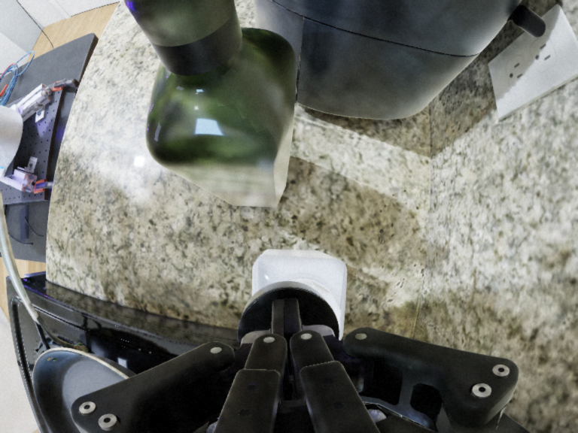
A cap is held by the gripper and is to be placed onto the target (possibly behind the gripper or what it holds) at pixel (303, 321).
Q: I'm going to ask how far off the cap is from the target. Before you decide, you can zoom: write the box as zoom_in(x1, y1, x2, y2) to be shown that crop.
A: zoom_in(170, 220, 360, 410)
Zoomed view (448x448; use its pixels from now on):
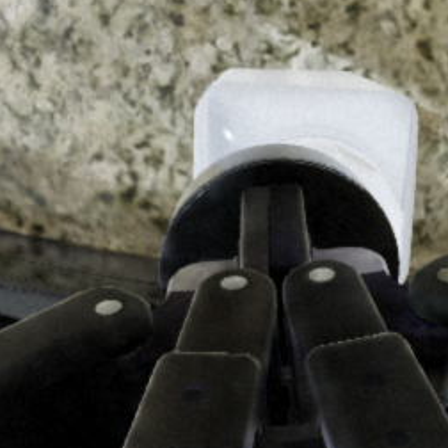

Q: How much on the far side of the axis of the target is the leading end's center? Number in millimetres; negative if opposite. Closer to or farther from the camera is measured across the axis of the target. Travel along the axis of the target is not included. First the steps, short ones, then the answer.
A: Leading end at (276, 247), target at (316, 239)
Gap along the axis ≈ 10.0 mm
Pushed straight on, it lands at (275, 234)
Its miss has a component of 11.7 px to the near side
Scale that way ≈ 3.39 px/mm
Offset = 11.7 / 3.39 = 3.5 mm
Answer: -3.5

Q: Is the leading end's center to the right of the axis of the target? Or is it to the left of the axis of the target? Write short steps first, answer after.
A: Leading end at (276, 247), target at (316, 239)
Gap along the axis ≈ 10.0 mm
Pushed straight on, it lands at (275, 234)
Its miss has a component of 39.7 px left
Scale that way ≈ 3.69 px/mm
Offset = 39.7 / 3.69 = 10.8 mm
Answer: left

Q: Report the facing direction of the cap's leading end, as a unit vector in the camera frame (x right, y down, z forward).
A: [-0.06, 0.06, 1.00]
